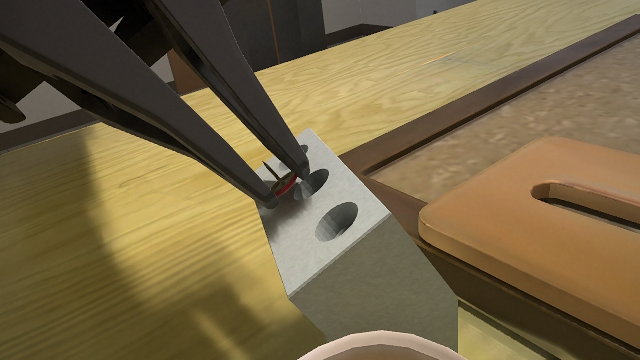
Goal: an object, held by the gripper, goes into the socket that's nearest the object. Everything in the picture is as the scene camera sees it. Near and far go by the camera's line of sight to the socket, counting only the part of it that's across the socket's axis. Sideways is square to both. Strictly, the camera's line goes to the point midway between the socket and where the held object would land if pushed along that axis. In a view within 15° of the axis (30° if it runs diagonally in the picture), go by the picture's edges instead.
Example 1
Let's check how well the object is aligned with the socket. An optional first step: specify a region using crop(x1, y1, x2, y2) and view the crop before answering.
crop(230, 130, 370, 270)
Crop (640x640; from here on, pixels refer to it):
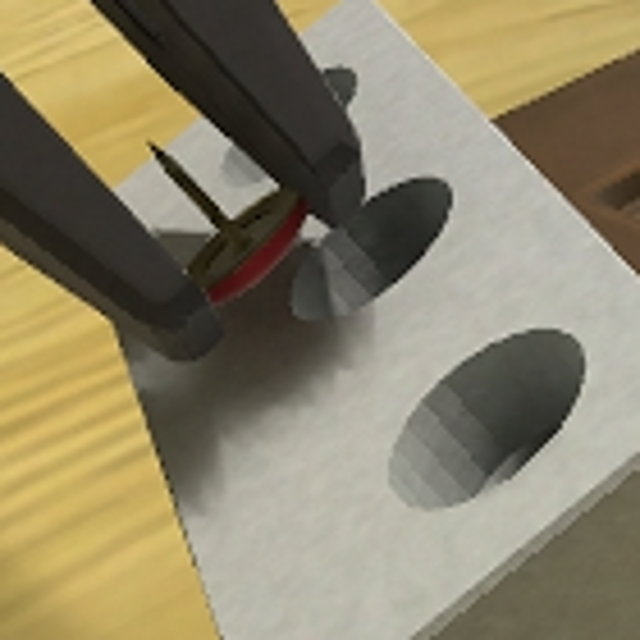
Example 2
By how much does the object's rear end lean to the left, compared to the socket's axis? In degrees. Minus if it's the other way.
1
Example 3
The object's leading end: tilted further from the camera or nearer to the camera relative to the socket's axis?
Nearer
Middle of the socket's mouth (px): (370, 247)
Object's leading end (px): (263, 268)
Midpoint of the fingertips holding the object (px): (275, 263)
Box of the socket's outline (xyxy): [290, 176, 452, 321]
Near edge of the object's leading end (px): (276, 285)
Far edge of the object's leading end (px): (252, 252)
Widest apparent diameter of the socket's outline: 201 px
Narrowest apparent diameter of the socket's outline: 84 px
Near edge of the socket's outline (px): (400, 279)
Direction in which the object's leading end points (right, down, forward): [0.63, 0.72, 0.28]
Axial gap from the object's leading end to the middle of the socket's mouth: 3.1 mm
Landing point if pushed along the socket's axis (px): (293, 301)
